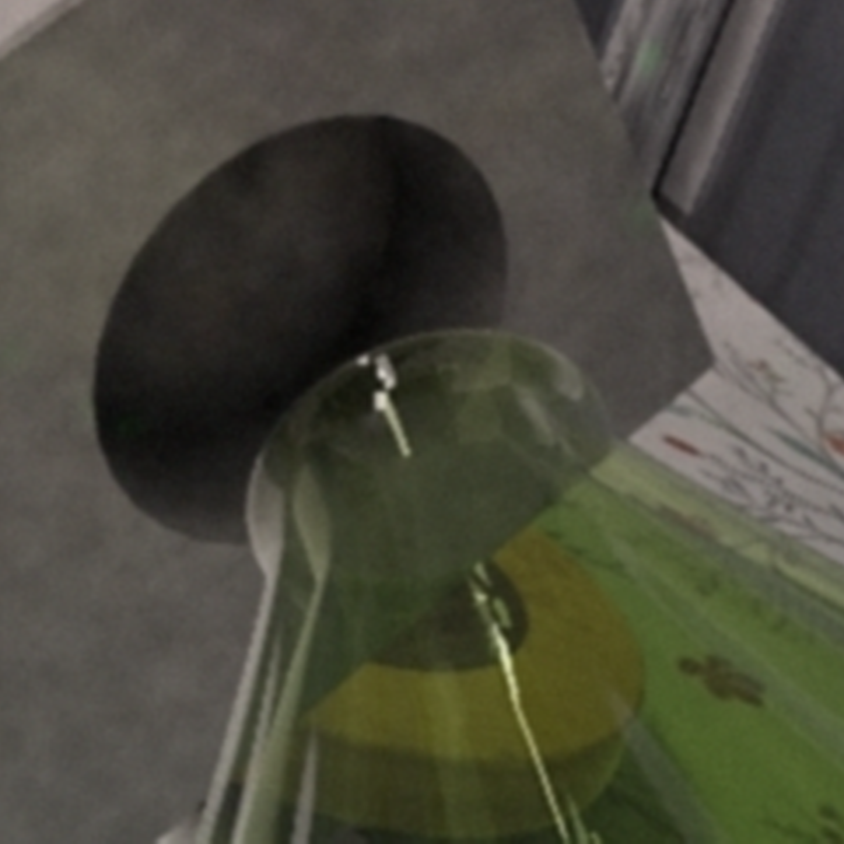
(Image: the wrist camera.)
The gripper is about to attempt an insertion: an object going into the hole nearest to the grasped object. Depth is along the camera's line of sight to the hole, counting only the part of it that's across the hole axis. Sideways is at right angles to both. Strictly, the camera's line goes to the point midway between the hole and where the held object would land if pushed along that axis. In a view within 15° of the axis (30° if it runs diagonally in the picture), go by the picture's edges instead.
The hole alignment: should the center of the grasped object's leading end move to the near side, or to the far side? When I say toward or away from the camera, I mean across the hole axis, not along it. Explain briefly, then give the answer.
Leading end at x=426, y=470, hole at x=312, y=336
Gap along the axis ≈ 13.5 mm
Pushed straight in, it lands at x=340, y=389
Its miss has a component of 56.3 px to the far side
Scale that way ≈ 8.45 px/mm
Offset = 56.3 / 8.45 = 6.7 mm
Answer: Near side
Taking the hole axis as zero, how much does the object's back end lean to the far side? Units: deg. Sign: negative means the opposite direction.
-6
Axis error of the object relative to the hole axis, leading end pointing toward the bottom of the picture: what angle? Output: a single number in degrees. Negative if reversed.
-17
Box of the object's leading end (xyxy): [243, 320, 603, 605]
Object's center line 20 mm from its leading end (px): x=503, y=656
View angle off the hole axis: 43°
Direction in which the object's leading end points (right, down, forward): [-0.23, -0.50, 0.83]
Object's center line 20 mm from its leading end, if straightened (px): x=578, y=612
